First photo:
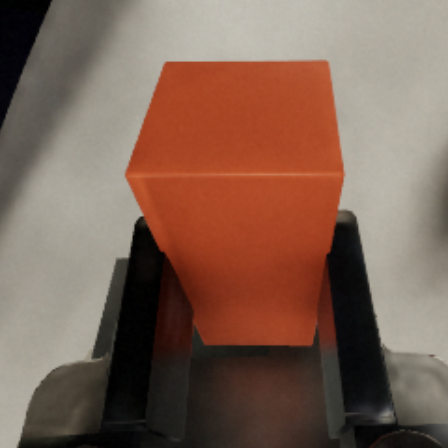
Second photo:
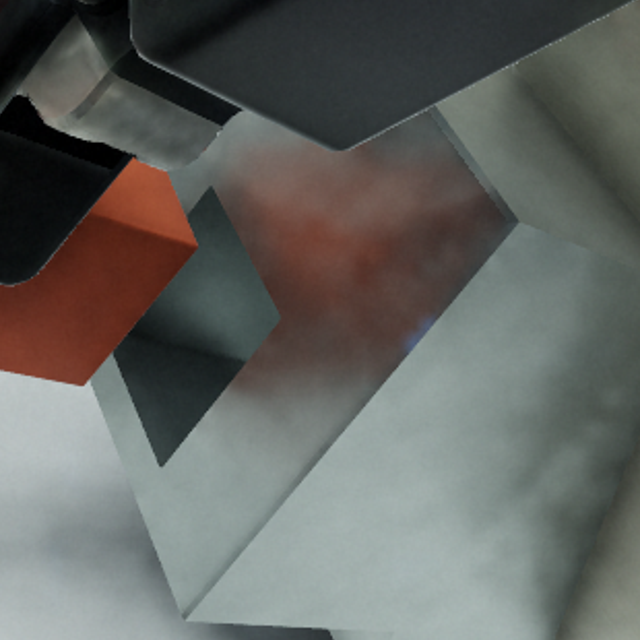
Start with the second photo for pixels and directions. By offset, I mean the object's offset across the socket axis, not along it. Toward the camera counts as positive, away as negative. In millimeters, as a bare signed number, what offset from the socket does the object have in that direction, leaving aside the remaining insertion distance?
-10.3
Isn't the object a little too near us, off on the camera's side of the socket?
No
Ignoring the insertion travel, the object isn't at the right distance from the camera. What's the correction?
Bring it closer to the camera.
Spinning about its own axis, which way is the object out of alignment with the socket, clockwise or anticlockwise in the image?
It's out clockwise.
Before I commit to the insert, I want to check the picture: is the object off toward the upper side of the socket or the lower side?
It's off toward the upper side in the picture.
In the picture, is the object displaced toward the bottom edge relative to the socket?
No
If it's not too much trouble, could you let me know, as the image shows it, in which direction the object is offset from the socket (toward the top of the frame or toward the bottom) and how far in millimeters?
Toward the top of the frame, 7.6 mm
